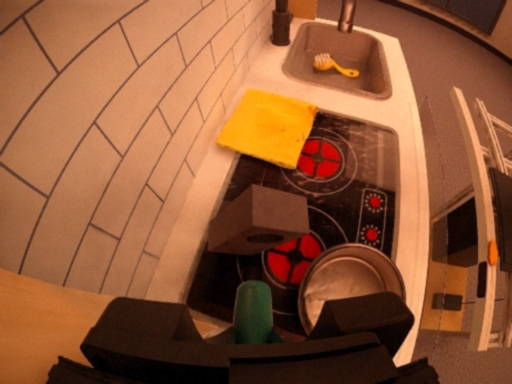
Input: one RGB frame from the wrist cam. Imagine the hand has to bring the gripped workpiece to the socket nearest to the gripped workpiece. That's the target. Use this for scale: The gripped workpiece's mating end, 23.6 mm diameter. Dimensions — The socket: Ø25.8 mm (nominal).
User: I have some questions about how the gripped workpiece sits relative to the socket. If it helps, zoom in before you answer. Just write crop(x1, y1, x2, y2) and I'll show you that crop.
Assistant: crop(190, 200, 360, 370)
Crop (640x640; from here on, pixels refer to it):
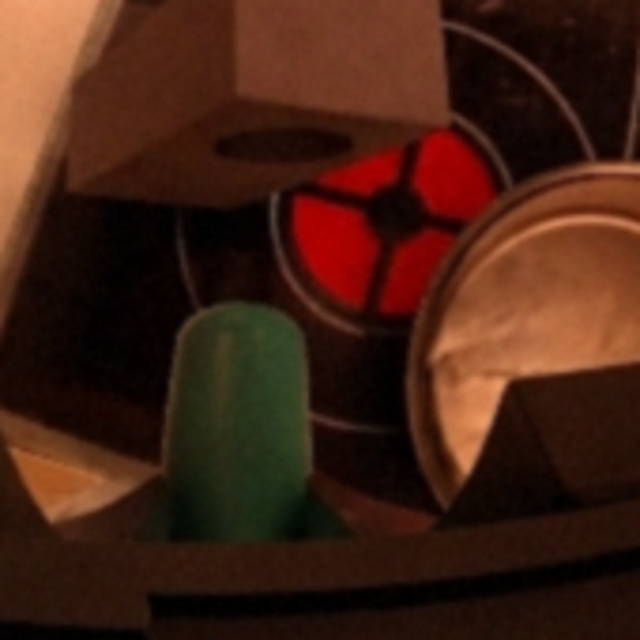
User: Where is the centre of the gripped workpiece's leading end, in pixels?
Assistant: (240, 305)
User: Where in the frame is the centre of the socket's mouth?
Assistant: (283, 147)
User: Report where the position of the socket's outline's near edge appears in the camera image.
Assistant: (285, 128)
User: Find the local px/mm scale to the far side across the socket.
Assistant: 1.4
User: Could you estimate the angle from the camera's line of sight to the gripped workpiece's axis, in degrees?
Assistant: 78
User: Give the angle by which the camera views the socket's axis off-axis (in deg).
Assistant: 76
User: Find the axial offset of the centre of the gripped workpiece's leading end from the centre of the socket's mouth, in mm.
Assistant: 28
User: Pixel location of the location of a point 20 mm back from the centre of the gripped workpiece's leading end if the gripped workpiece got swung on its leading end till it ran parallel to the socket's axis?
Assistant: (241, 414)
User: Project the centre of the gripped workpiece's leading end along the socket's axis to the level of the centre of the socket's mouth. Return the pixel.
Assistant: (239, 154)
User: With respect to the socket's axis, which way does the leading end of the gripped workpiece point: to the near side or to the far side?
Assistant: far side
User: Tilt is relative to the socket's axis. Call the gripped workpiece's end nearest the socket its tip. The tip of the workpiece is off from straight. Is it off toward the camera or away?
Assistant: away
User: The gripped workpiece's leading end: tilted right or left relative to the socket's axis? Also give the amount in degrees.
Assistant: 0 degrees
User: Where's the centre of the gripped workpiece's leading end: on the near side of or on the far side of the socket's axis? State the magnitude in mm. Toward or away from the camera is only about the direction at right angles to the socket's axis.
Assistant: Unclear from this view: probably between 1 mm to the near side and 11 mm to the far side. A closer look or another angle would help.
